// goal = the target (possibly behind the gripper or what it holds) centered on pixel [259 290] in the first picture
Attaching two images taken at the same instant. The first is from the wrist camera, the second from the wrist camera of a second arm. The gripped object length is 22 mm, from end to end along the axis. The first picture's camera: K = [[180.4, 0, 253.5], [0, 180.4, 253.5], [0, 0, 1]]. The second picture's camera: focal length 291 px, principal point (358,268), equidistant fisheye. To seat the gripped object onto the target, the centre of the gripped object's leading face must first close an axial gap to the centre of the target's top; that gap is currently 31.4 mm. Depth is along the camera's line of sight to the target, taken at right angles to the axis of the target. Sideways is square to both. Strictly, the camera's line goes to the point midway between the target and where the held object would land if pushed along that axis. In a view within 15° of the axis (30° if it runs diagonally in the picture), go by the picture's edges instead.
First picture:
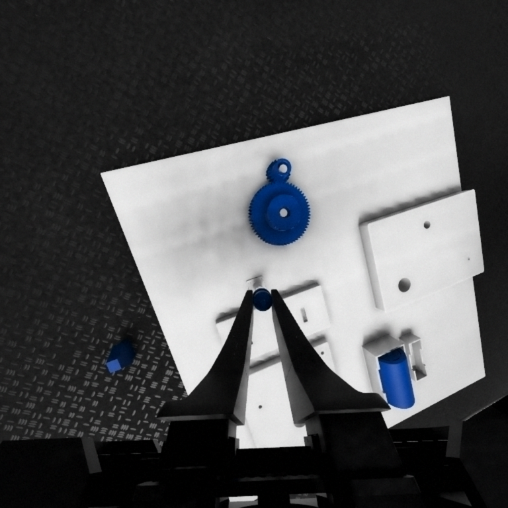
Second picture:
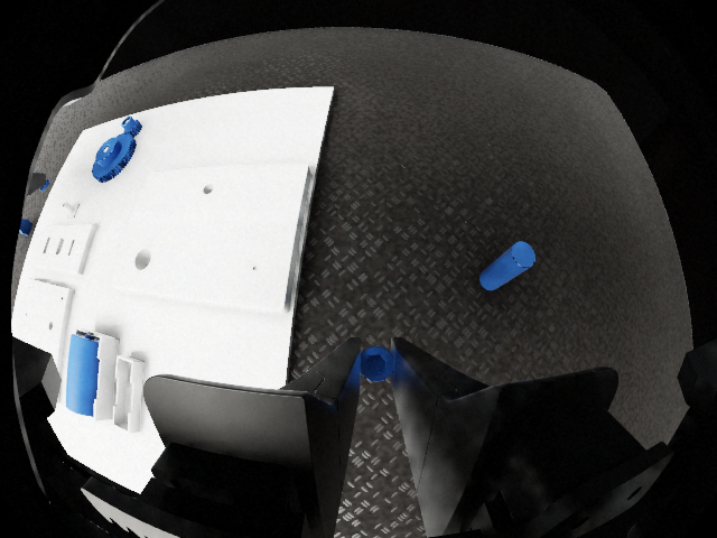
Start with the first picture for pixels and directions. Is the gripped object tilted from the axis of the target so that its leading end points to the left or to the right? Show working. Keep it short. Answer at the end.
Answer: Leading end at (261,297)
20 mm back along its center line: (263,303)
If it were straight, that would be at (268,307)
The difference has a component of 4.6 px to the left
At about 1.46 px/mm, that's 4.6 / 1.46 = 3.2 mm
Its tail end leans asin(3.2 / 20) = 9° that way, so its leading end points to the right
Final answer: Right
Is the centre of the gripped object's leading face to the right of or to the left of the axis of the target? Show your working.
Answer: Leading end at (261,297), target at (259,290)
Gap along the axis ≈ 31.4 mm
Pushed straight on, it lands at (254,286)
Its miss has a component of 5.6 px to the left
Scale that way ≈ 1.03 px/mm
Offset = 5.6 / 1.03 = 5.4 mm
Final answer: Left
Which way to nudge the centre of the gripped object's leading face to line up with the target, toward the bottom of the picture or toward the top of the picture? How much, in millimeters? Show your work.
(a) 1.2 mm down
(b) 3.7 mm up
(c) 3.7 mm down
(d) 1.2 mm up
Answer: Leading end at (261,297), target at (259,290)
Gap along the axis ≈ 31.4 mm
Pushed straight on, it lands at (254,286)
Its miss has a component of 3.8 px toward the top of the picture
Scale that way ≈ 1.03 px/mm
Offset = 3.8 / 1.03 = 3.7 mm
Final answer: c
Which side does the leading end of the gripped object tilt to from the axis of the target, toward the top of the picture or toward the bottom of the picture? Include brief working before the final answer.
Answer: Leading end at (261,297)
20 mm back along its center line: (263,303)
If it were straight, that would be at (268,307)
The difference has a component of 4.2 px toward the top of the picture
At about 1.46 px/mm, that's 4.2 / 1.46 = 2.9 mm
Its tail end leans asin(2.9 / 20) = 8° that way, so its leading end points toward the bottom of the picture
Final answer: Down
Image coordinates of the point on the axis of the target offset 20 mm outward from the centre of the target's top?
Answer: (264,297)
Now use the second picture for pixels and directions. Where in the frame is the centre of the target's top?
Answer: (64,204)
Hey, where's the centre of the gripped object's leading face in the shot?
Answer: (45,186)
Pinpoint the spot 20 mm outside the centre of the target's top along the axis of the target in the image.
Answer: (52,195)
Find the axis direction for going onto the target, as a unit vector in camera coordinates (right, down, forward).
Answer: [0.01, 0.32, 0.95]
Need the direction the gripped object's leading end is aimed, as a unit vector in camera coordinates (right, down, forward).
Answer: [0.10, 0.49, 0.87]
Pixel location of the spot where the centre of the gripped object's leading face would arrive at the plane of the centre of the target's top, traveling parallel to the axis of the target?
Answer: (64,200)
